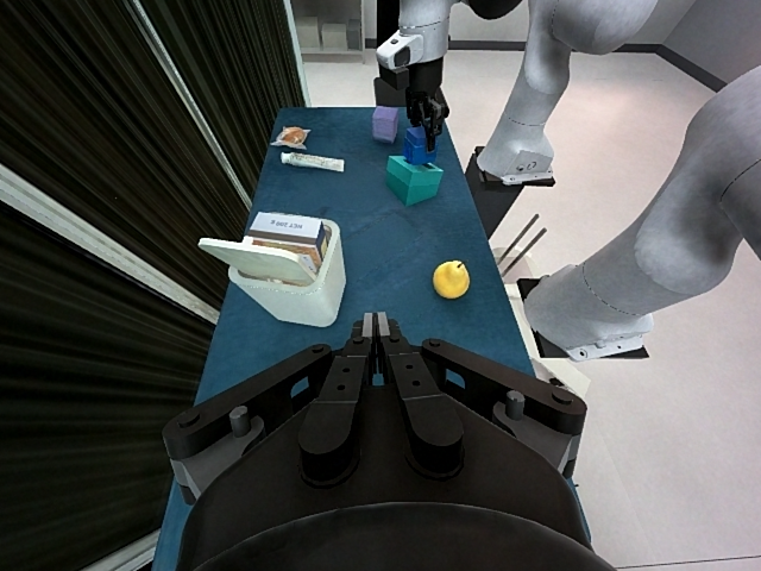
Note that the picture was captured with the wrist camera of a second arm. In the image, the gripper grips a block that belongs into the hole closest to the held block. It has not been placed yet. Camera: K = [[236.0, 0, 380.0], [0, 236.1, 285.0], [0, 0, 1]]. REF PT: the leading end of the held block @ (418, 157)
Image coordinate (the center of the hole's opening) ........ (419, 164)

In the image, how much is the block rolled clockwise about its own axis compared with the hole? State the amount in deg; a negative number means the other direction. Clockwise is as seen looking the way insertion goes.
9

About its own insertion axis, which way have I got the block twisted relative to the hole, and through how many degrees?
Clockwise, through 9 degrees.

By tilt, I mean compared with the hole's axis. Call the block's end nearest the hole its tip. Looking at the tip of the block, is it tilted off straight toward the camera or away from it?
Away

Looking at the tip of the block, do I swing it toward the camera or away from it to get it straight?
Toward

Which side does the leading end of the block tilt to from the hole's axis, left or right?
Right

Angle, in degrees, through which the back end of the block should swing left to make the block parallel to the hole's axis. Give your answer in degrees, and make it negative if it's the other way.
-7

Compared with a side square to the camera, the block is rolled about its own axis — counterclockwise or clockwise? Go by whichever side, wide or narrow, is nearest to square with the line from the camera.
Counterclockwise
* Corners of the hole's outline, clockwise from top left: (402, 159), (421, 159), (436, 169), (417, 169)
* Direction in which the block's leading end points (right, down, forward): [-0.02, 0.60, 0.80]
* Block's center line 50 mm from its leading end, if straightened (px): (424, 135)
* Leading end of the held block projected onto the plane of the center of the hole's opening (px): (417, 162)
